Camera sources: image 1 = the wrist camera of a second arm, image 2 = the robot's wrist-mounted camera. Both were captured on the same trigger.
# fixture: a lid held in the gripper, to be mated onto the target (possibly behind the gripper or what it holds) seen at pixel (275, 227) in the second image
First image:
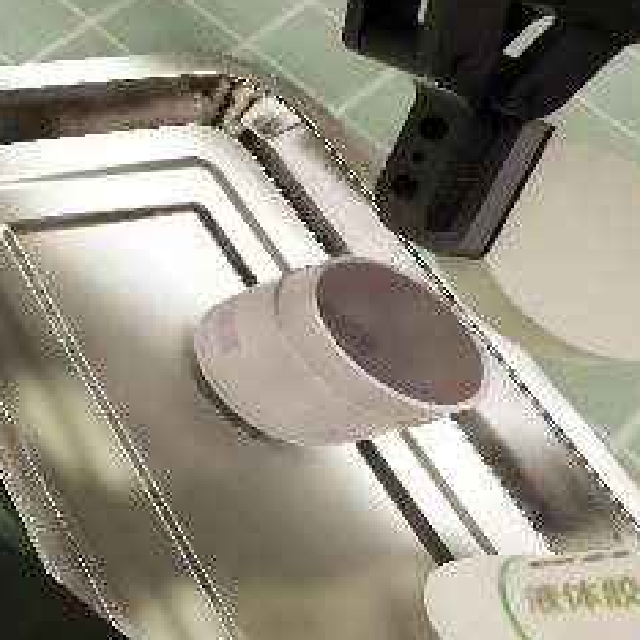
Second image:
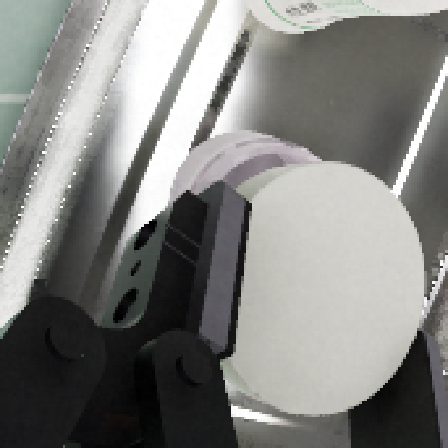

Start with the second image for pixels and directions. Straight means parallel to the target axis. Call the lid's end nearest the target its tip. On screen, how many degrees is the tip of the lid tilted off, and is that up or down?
10°, down
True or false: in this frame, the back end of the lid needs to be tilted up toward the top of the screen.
False
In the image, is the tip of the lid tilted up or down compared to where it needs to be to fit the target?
down
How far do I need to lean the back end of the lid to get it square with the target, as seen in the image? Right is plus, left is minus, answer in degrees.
-14°
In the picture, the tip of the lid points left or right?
left
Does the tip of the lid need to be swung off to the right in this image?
Yes.
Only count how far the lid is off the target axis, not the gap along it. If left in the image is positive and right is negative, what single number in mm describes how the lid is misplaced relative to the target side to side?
+6.9 mm
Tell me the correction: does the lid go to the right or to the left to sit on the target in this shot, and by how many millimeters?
To the right, 6.9 millimeters
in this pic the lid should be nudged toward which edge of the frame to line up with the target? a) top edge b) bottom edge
a
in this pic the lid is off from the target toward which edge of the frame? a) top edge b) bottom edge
b
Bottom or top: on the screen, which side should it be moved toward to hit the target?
top
